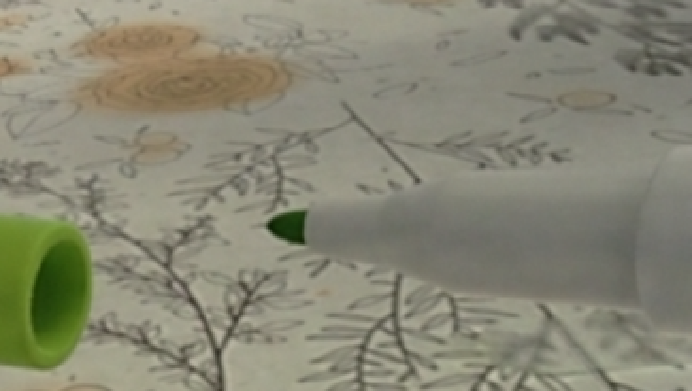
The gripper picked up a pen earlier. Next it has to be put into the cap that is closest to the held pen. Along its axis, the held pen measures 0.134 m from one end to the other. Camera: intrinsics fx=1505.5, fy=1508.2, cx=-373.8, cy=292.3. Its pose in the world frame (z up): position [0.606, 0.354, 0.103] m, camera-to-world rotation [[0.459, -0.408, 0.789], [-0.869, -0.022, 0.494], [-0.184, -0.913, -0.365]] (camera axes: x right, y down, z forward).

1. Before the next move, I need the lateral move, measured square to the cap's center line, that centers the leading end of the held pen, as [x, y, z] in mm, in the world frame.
[-2.0, 0.5, -6.2]
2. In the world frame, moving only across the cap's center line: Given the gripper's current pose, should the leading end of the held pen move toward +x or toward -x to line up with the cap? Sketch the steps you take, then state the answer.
Move toward the bottom of the picture ≈ 6.5 mm, along [-0.41, 0.10, -0.91]
Move further from the camera ≈ 0.7 mm, along [0.88, -0.21, -0.42]
x: 6.5 × -0.41 + 0.7 × 0.88 = -2.0 mm
Final answer: -x
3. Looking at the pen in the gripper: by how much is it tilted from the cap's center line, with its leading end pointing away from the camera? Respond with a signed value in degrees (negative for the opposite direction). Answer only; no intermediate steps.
12
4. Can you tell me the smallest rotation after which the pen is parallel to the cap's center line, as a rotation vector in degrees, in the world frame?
[7, -2, 10]
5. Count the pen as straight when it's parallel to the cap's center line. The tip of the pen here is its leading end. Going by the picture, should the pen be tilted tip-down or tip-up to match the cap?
tip-up
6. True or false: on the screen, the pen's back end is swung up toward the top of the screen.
True
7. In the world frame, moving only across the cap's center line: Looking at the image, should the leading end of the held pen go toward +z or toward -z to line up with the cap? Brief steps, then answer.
Move toward the bottom of the picture ≈ 6.5 mm, along [-0.41, 0.10, -0.91]
Move further from the camera ≈ 0.7 mm, along [0.88, -0.21, -0.42]
z: 6.5 × -0.91 + 0.7 × -0.42 = -6.2 mm
Final answer: -z
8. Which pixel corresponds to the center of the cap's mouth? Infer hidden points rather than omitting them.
[58, 297]
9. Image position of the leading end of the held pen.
[266, 225]
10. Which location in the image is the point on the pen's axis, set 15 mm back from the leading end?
[506, 234]
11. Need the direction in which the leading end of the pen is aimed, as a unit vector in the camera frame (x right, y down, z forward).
[-0.59, -0.07, 0.80]
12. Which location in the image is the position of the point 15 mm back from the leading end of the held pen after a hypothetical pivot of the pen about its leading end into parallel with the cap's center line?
[523, 247]
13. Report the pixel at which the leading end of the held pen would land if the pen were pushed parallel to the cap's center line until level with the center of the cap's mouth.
[64, 208]
